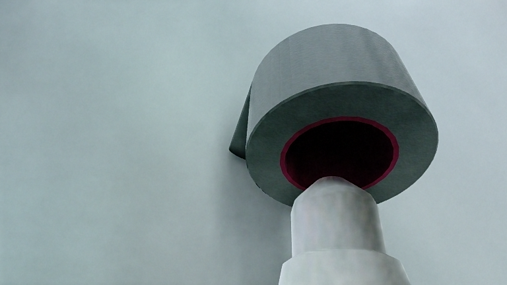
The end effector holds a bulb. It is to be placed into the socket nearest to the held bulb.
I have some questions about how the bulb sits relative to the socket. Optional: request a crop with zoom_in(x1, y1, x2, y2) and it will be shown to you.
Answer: zoom_in(250, 55, 480, 285)
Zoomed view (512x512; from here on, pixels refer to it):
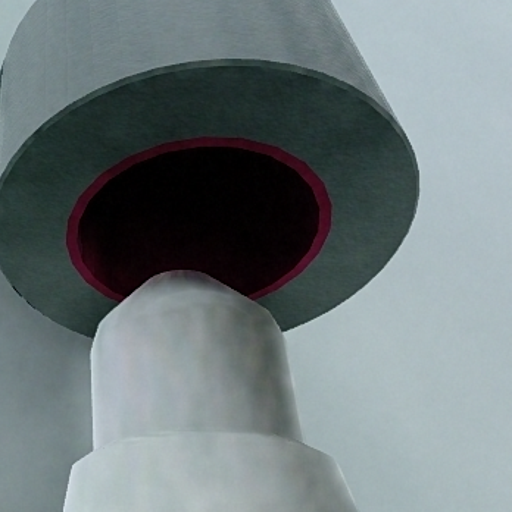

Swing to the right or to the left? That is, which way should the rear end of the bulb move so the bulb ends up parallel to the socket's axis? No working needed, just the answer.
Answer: Right

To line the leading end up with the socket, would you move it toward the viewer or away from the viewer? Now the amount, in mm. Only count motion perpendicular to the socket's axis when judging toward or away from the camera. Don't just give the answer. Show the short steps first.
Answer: Leading end at (178, 286), socket at (195, 236)
Gap along the axis ≈ 8.5 mm
Pushed straight in, it lands at (171, 242)
Its miss has a component of 2.4 px away from the viewer
Scale that way ≈ 4.37 px/mm
Offset = 2.4 / 4.37 = 0.5 mm
Final answer: 0.5 mm toward

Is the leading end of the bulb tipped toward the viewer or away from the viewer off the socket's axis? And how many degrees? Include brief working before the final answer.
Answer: Leading end at (178, 286)
20 mm back along its center line: (194, 425)
If it were straight, that would be at (199, 412)
The difference has a component of 15.2 px away from the viewer
At about 3.96 px/mm, that's 15.2 / 3.96 = 3.8 mm
Its rear end leans asin(3.8 / 20) = 11° that way, so its leading end points toward the viewer
Final answer: 11 degrees toward

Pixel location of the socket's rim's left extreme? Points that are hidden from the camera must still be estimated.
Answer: (79, 254)

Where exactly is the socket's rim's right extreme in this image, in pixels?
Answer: (320, 217)

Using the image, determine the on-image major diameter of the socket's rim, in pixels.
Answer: 245

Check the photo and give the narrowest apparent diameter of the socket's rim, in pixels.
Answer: 158

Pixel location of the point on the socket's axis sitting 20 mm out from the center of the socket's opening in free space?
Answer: (217, 348)

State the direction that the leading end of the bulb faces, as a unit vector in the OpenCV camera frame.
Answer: [0.04, -0.82, 0.57]

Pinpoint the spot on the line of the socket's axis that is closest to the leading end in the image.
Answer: (203, 280)
